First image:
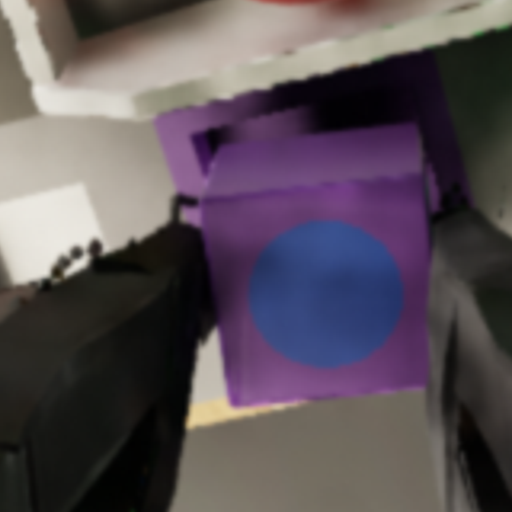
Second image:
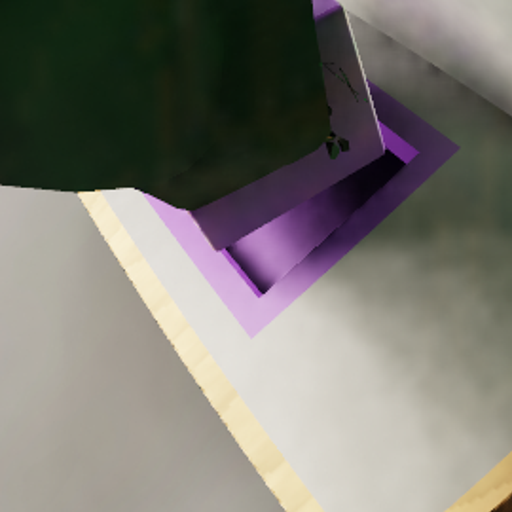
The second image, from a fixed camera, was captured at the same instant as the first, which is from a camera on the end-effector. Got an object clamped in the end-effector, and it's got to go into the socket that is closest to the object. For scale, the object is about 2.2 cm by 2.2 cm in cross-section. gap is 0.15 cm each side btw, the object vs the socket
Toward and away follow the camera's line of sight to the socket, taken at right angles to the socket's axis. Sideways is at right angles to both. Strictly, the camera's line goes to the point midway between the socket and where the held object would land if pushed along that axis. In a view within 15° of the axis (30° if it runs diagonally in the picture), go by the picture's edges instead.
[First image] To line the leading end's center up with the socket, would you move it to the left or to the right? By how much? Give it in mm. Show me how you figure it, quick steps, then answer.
Leading end at [329, 229], socket at [327, 208]
Gap along the axis ≈ 5.7 mm
Pushed straight in, it lands at [330, 208]
Its miss has a component of 3.2 px to the right
Scale that way ≈ 8.86 px/mm
Offset = 3.2 / 8.86 = 0.4 mm
=> left, 0.4 mm

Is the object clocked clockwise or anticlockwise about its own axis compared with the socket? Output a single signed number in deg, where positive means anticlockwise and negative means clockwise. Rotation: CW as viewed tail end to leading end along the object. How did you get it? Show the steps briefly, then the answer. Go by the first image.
Across its leading end, its midline runs from [230, 240] to [429, 218]
Matched to the socket, that would run from [232, 252] to [427, 205]
So it's rolled about 7° clockwise
=> -7

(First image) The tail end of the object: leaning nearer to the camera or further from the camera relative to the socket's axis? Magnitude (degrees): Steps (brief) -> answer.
Leading end at [329, 229]
20 mm back along its center line: [325, 288]
If it were straight, that would be at [323, 315]
The difference has a component of 26.3 px nearer to the camera
At about 9.05 px/mm, that's 26.3 / 9.05 = 2.9 mm
Its tail end leans asin(2.9 / 20) = 8° that way, so its leading end points further from the camera
=> nearer, 8 degrees
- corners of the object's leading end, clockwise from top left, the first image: [216, 144], [418, 120], [439, 312], [243, 334]
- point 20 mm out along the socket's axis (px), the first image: [321, 289]
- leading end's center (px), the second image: [262, 144]
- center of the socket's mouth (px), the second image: [281, 168]
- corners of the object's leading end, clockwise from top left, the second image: [154, 136], [300, 52], [389, 155], [217, 256]
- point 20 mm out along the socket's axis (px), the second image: [203, 66]
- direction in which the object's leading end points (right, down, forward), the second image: [0.29, 0.57, 0.77]
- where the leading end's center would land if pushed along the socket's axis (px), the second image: [282, 170]

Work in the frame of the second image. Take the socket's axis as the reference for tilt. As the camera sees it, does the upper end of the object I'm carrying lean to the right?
Yes

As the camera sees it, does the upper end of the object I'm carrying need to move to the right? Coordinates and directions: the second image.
No
